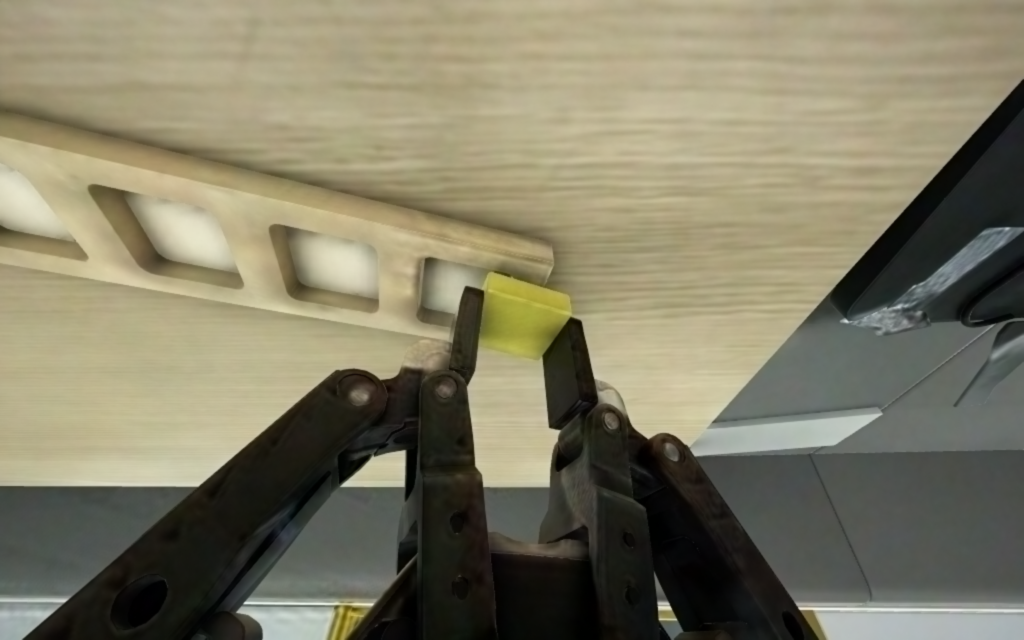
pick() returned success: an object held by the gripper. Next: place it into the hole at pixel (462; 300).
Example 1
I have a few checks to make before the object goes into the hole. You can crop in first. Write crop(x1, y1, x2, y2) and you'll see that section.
crop(360, 150, 670, 460)
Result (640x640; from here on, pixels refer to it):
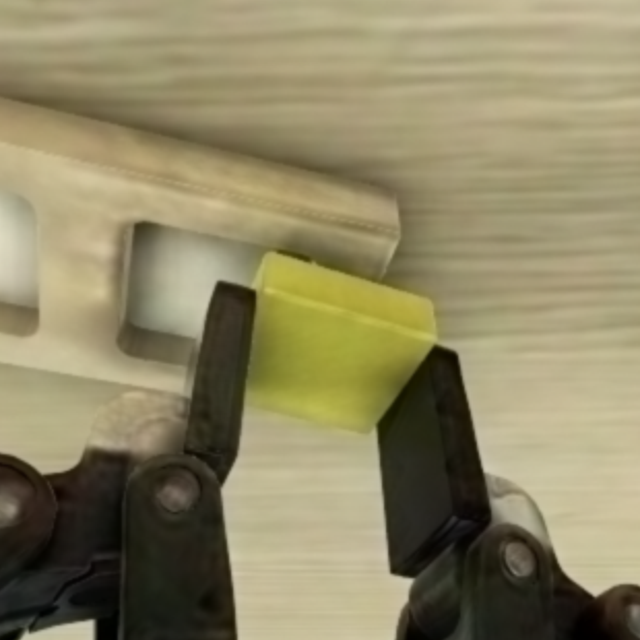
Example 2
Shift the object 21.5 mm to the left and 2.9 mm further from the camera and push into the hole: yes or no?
No. Roll the object 5.8° anticlockwise, as seen from its rear end. Then make that move, and push it straight in.
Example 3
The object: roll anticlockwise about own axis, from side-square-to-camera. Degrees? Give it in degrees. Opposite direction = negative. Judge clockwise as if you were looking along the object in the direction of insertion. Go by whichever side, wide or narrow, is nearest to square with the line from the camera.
-21.5
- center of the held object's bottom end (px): (322, 329)
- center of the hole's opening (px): (212, 310)
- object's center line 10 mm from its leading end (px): (322, 368)
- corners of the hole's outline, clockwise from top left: (126, 216), (323, 259), (279, 384), (114, 355)
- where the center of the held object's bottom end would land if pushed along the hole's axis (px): (322, 309)
